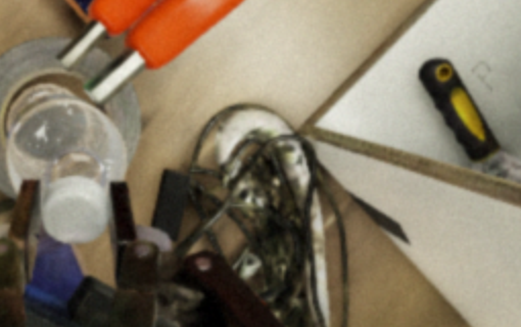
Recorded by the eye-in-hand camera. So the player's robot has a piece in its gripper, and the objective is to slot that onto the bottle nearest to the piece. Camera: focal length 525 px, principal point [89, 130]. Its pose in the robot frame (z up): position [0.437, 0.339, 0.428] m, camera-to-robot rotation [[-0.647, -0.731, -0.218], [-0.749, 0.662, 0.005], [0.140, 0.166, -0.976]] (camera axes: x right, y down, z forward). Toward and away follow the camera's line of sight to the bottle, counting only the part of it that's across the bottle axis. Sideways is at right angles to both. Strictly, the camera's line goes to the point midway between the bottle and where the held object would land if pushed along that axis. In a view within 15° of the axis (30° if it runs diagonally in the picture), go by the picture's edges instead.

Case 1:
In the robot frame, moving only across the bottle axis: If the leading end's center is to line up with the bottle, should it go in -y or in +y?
-y
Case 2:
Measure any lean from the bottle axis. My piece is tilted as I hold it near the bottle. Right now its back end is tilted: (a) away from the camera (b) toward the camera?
a
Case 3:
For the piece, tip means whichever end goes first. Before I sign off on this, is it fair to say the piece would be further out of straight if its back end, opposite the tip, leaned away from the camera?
Yes
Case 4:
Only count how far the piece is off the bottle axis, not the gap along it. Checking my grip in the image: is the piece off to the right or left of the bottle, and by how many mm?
Left, 4.8 mm
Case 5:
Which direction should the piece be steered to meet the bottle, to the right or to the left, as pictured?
It should be steered to the right.
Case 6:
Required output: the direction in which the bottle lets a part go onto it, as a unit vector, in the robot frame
[0.00, 0.00, -1.00]
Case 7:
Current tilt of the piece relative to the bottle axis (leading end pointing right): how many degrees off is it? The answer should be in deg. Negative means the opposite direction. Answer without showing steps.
16
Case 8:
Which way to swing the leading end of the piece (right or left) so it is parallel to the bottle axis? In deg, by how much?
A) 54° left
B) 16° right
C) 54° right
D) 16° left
D
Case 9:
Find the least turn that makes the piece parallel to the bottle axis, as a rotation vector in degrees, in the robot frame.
[21, 13, 0]
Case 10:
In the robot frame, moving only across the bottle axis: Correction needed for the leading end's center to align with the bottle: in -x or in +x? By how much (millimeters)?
-x, 1.2 mm
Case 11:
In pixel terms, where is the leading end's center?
[75, 202]
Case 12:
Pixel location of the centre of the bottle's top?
[78, 179]
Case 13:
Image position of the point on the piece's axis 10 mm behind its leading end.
[74, 219]
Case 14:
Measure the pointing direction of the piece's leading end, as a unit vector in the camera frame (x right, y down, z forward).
[0.00, -0.56, 0.83]
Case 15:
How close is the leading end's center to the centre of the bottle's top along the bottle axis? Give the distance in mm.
Hard to tell at this size: probably 10 to 35 mm. A closer look would settle it.
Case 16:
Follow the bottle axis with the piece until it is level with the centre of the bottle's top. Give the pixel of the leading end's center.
[68, 184]
